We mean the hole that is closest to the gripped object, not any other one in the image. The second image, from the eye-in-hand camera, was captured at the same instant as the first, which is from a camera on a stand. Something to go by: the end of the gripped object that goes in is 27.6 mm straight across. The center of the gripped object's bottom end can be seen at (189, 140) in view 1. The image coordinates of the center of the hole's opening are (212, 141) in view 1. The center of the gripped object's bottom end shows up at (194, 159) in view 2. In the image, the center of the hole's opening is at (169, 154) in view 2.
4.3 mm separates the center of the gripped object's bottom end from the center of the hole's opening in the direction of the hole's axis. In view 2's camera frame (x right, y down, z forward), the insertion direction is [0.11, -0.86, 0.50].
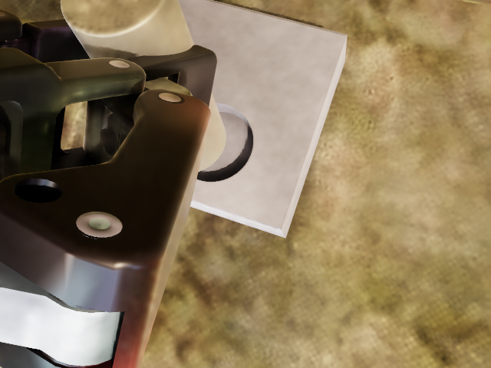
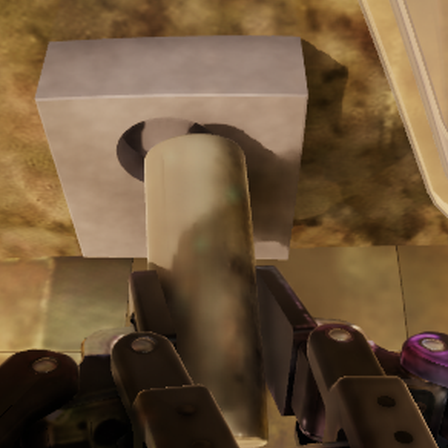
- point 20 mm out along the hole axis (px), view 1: (201, 125)
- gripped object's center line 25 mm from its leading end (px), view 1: (170, 104)
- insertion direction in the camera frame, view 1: [0.13, 0.21, 0.97]
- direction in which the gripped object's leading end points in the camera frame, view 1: [0.15, 0.40, 0.90]
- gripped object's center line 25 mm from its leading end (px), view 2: (200, 242)
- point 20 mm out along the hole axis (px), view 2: (166, 210)
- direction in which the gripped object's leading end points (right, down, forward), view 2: [-0.01, -0.94, 0.34]
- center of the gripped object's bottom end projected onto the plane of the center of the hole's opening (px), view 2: (194, 147)
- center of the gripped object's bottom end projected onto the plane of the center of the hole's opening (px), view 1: (191, 143)
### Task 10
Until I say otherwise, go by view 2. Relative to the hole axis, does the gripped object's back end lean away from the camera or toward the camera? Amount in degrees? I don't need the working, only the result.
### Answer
away, 10 degrees
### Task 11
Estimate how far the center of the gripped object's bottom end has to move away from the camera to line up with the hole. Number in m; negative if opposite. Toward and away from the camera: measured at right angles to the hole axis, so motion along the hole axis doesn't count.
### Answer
0.004
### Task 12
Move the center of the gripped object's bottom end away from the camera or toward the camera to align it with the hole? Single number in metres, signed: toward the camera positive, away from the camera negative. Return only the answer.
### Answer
-0.004
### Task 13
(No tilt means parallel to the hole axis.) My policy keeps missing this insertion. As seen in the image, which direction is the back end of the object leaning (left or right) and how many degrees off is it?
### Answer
Right, 6 degrees
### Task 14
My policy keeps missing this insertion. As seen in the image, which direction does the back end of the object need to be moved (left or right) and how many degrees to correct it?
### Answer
Left, 6 degrees
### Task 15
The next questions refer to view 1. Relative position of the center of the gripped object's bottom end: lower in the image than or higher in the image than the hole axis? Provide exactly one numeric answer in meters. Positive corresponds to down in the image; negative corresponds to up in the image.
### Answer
0.001
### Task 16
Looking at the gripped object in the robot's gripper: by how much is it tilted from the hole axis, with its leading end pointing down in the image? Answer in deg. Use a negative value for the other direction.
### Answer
12
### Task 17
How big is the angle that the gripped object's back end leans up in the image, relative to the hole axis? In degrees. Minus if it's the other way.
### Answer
12
